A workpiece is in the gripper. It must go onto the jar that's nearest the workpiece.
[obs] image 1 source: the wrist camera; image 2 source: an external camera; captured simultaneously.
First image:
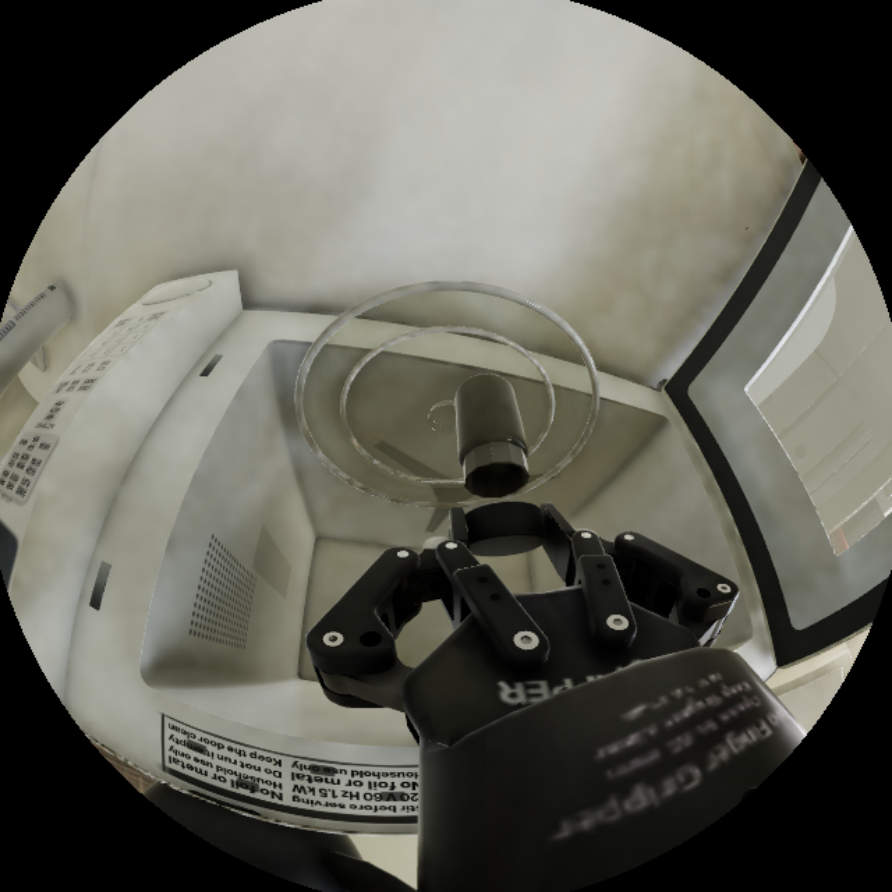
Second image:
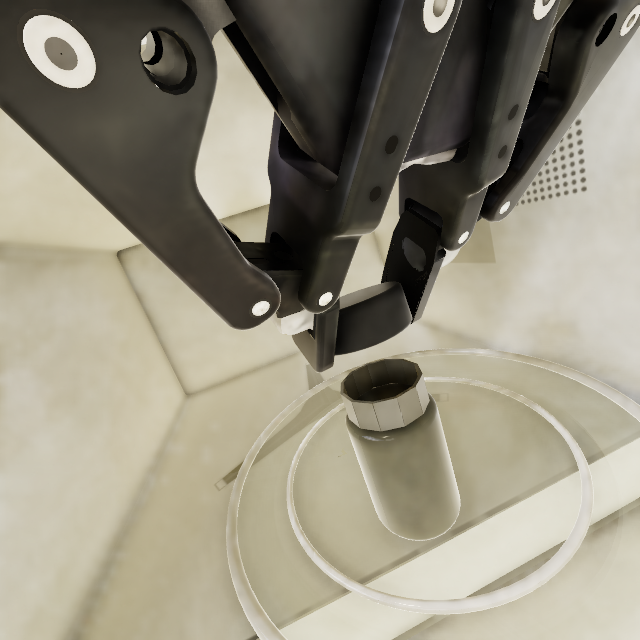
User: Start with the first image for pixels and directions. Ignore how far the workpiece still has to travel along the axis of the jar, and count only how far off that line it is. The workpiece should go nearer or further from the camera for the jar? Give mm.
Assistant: Nearer, 1.5 mm.

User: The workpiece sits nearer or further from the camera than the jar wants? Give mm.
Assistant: Further, 1.5 mm.
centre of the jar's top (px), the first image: [497, 481]
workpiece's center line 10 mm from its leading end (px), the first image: [503, 534]
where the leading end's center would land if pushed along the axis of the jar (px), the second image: [376, 378]

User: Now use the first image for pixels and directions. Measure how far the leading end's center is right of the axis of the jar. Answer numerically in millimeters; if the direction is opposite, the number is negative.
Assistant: 0.1

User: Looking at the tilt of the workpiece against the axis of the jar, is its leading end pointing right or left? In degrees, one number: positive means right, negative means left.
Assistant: 1.3
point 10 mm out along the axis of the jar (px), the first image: [499, 496]
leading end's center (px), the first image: [501, 516]
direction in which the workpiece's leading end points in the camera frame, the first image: [-0.02, -0.83, 0.55]
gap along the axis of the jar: 21.3 mm
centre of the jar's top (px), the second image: [379, 378]

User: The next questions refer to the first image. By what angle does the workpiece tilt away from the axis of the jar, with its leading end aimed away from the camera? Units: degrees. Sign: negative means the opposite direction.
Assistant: -6.3

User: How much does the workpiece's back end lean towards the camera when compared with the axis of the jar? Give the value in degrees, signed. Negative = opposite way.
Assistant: -6.3
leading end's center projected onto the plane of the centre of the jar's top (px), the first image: [497, 482]
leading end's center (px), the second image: [363, 335]
